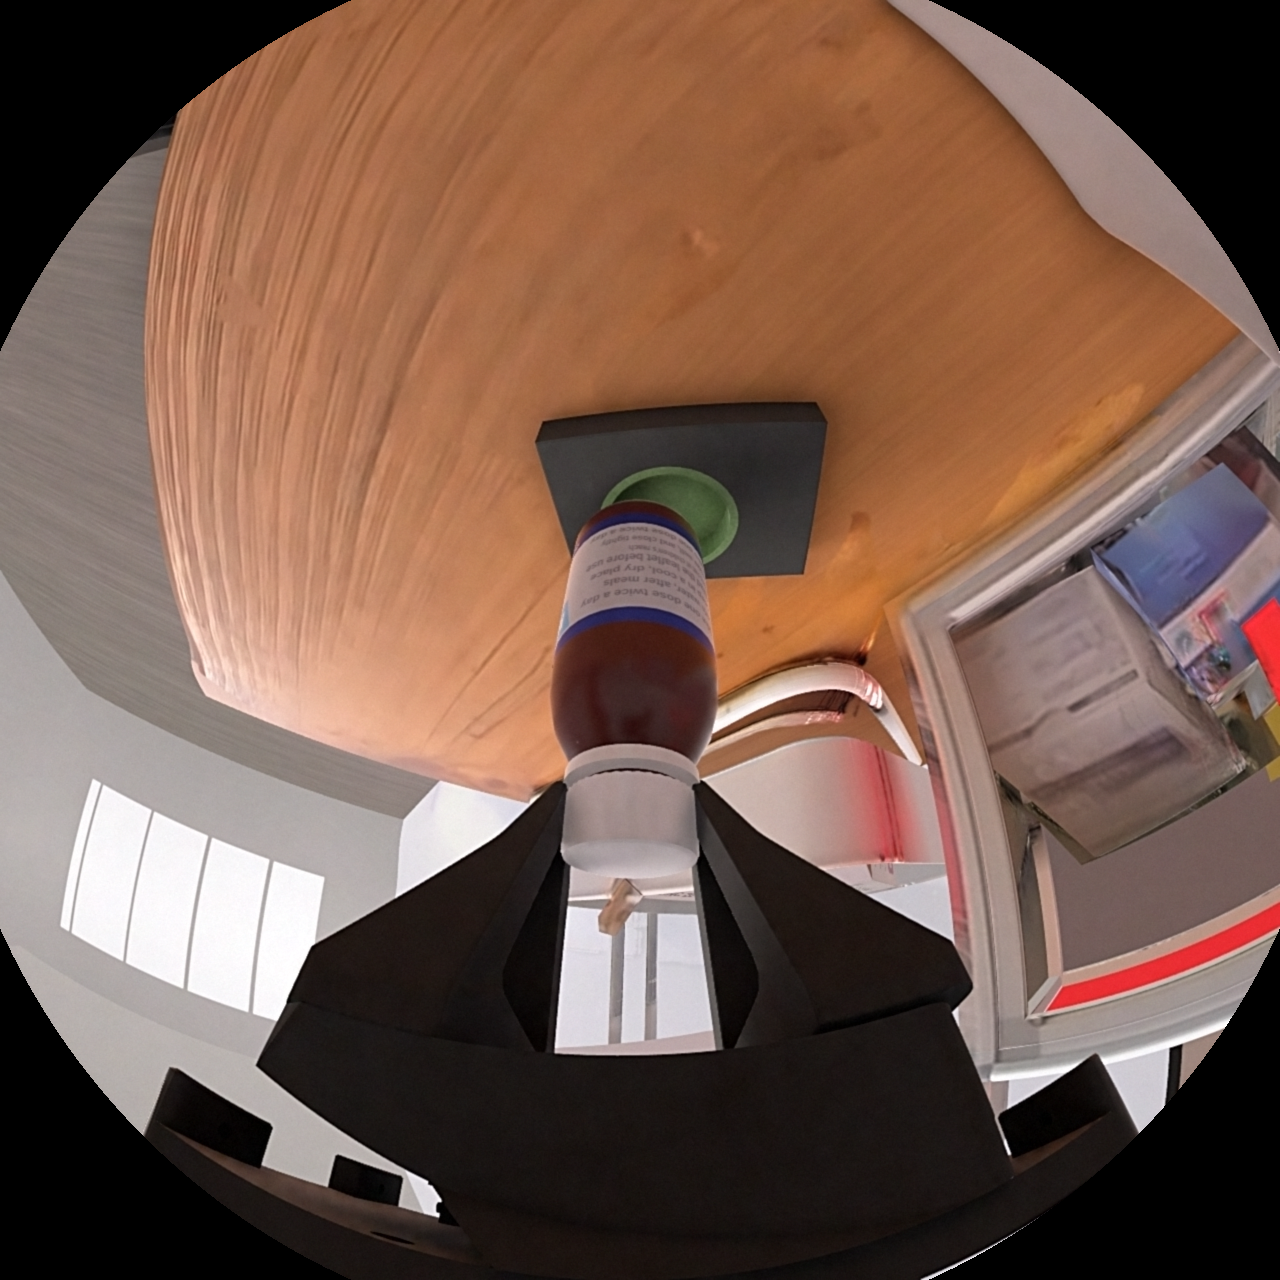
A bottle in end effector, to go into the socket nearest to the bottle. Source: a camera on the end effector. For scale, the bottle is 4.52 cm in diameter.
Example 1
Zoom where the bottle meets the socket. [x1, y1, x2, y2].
[360, 390, 960, 990]
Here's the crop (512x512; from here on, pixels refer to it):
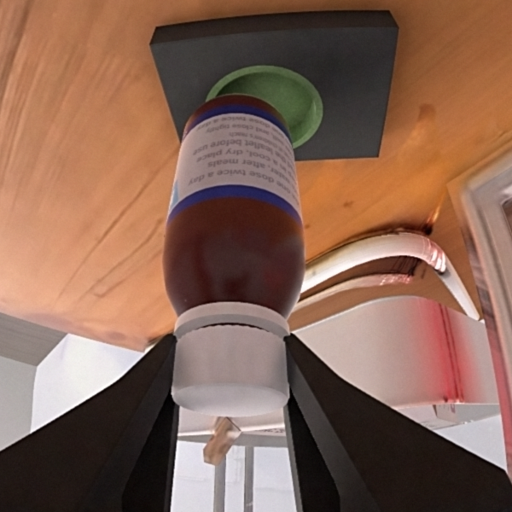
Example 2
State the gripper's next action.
Tilt the bottle's back end 8° away from the camera, pivoting on its leading end. Shift the bottle 11.6 mm right and 4.0 mm away from the camera. Then slide it straight in.
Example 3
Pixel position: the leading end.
(237, 135)
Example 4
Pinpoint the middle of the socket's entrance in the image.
(263, 114)
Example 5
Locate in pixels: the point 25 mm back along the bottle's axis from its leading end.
(236, 173)
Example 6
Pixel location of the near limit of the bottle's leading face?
(236, 91)
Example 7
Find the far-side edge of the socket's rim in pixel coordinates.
(262, 150)
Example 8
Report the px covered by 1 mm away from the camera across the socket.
1.6
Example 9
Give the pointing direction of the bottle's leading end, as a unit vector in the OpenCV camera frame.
[0.01, -0.72, 0.69]
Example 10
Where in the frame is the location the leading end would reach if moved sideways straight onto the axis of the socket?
(264, 141)
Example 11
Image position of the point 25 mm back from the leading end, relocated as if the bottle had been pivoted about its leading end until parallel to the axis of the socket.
(235, 179)
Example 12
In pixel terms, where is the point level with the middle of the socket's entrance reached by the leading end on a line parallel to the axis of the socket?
(238, 107)
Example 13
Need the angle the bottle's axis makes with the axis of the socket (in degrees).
8
